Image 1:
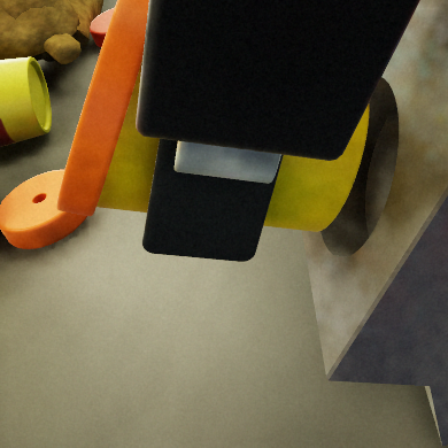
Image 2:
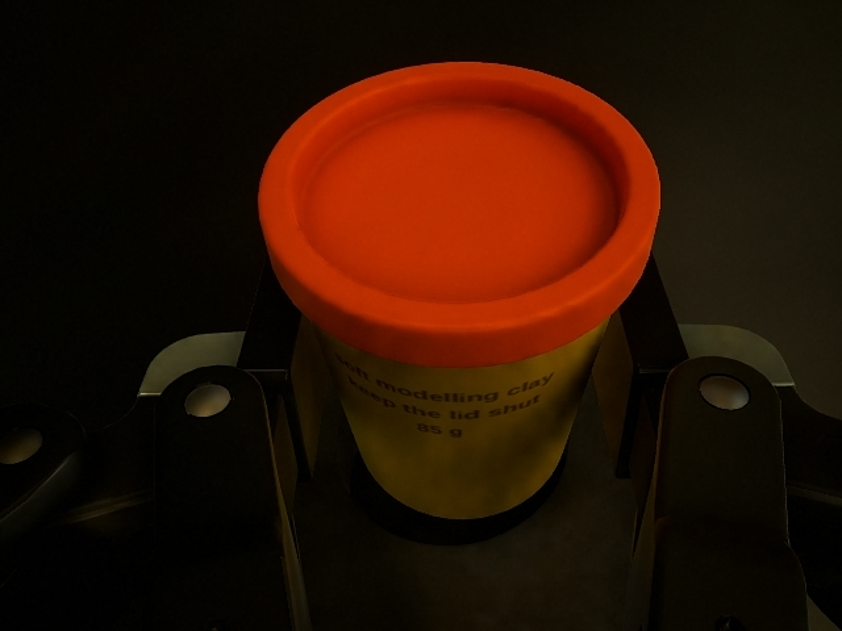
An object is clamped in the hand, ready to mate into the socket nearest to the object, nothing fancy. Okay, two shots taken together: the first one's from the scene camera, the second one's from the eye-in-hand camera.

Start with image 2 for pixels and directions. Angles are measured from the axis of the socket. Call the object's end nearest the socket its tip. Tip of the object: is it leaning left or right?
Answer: Left.

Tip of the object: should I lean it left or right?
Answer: Right.

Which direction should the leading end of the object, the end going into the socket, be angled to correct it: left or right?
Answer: right

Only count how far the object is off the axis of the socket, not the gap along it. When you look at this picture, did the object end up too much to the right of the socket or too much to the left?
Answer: right

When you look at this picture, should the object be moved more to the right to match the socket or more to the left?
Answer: left

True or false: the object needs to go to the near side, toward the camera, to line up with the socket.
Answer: False
